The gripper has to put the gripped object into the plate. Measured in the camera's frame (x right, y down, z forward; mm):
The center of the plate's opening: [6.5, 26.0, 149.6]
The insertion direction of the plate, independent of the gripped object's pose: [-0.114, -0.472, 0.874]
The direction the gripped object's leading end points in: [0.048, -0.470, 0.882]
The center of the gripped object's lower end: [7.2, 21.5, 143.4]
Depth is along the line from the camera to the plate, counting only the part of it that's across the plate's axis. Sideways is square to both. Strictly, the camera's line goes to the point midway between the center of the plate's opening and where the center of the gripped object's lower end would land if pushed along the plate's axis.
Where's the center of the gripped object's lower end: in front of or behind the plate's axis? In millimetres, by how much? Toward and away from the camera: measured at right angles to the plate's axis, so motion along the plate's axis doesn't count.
6.6 mm in front
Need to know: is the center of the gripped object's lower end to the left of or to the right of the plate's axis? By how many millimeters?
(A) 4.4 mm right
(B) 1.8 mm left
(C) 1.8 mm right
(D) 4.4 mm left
C
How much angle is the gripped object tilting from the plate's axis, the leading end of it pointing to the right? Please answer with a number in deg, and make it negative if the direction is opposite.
9
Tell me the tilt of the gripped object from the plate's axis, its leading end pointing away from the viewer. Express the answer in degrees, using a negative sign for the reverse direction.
2
